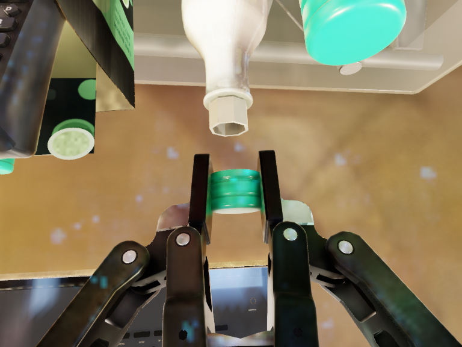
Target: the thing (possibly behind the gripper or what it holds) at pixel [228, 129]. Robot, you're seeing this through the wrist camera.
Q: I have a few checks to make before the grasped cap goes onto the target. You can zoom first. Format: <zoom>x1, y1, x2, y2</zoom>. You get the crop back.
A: <zoom>140, 90, 300, 250</zoom>
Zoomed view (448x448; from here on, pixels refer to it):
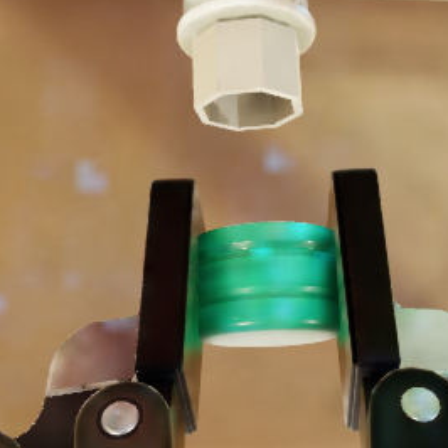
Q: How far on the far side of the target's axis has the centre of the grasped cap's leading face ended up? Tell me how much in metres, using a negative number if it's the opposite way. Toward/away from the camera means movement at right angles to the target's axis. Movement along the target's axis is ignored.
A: -0.0043
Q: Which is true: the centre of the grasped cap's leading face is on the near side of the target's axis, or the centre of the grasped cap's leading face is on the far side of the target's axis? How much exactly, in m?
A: near side, 0.0043 m
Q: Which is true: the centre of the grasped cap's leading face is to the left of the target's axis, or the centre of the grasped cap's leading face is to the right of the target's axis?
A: right
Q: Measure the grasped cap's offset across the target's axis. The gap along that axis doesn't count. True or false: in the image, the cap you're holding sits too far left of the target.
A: False
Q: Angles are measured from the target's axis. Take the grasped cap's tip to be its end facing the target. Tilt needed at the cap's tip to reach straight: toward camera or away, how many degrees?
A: Toward, 1.6°
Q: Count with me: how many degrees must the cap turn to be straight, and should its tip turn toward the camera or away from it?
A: 1.6 degrees, toward the camera.
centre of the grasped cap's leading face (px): (265, 241)
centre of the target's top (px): (248, 110)
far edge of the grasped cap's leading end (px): (265, 257)
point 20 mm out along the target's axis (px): (252, 215)
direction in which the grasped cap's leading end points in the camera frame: [-0.04, -0.97, 0.26]
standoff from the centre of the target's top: 0.0256 m
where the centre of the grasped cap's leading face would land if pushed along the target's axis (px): (260, 100)
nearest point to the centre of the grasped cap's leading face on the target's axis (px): (253, 246)
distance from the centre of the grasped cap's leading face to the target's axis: 0.0048 m
